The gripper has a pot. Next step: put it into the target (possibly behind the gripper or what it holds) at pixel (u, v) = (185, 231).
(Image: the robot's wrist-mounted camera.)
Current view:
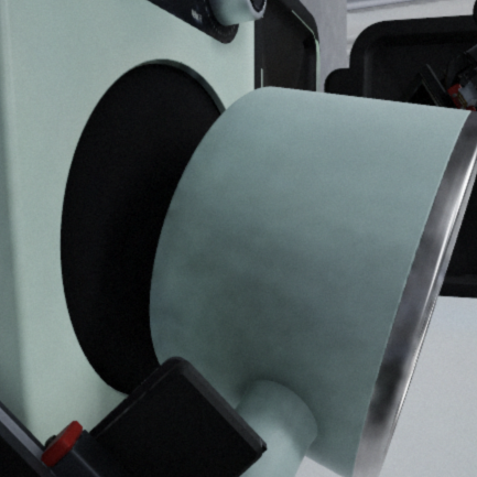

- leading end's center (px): [247, 241]
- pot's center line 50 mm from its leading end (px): [339, 271]
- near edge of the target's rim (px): [61, 221]
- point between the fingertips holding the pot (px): [234, 438]
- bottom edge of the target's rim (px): [174, 393]
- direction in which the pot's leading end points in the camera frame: [-0.86, -0.27, 0.44]
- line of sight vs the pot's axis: 66°
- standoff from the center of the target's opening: 0.023 m
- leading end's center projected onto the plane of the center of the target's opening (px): [207, 238]
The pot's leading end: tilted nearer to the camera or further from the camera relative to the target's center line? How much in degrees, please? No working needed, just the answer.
further, 2°
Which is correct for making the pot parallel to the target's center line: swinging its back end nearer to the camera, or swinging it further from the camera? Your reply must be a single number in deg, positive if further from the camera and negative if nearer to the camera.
2
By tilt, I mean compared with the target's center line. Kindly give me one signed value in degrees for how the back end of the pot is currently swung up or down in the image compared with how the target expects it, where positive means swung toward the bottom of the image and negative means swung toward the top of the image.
+13°
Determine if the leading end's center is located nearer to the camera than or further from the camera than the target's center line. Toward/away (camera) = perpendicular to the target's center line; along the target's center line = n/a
further
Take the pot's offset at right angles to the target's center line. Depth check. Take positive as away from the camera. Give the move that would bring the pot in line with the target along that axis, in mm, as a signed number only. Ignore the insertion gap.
-24
